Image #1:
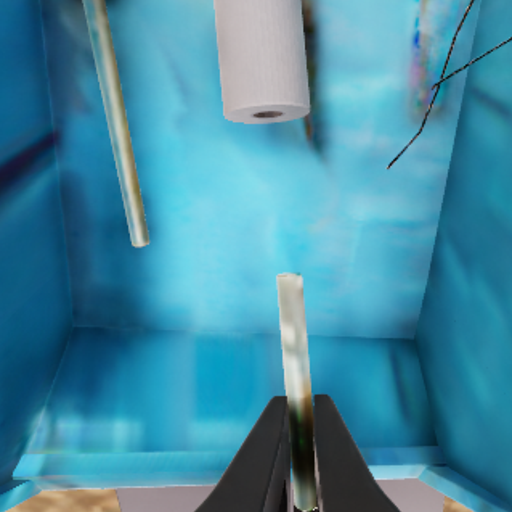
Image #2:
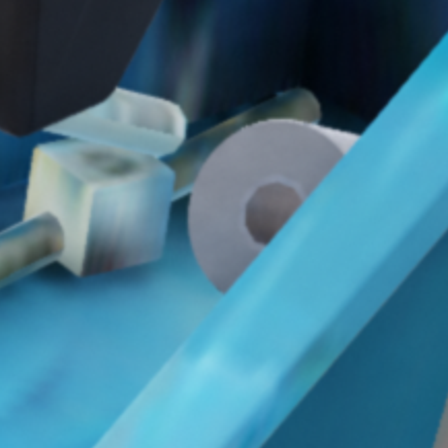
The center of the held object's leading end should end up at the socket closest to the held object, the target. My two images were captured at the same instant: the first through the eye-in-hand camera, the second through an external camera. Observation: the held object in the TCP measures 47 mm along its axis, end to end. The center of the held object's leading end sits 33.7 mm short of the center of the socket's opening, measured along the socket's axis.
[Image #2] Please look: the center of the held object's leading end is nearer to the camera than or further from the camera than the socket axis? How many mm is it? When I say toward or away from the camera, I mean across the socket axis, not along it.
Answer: nearer, 3 mm
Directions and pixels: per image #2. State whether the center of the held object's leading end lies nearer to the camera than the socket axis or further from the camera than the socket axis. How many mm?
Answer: nearer, 3 mm
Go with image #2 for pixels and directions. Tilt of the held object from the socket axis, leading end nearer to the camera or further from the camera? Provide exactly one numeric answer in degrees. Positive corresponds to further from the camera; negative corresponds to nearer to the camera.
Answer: 0
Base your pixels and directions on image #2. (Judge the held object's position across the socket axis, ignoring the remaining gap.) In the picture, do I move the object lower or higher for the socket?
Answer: Move it lower in the picture.
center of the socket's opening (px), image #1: [267, 114]
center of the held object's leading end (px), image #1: [289, 273]
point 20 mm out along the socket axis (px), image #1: [275, 207]
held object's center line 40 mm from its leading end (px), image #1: [304, 470]
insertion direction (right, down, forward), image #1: [-0.09, -1.00, 0.00]
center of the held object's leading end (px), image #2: [163, 128]
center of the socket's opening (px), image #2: [274, 215]
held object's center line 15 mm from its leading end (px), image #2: [89, 111]
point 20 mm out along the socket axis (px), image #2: [185, 197]
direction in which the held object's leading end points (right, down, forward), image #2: [0.36, 0.12, 0.93]
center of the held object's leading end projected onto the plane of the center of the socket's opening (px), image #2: [314, 162]
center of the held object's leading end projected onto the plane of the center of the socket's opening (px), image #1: [274, 107]
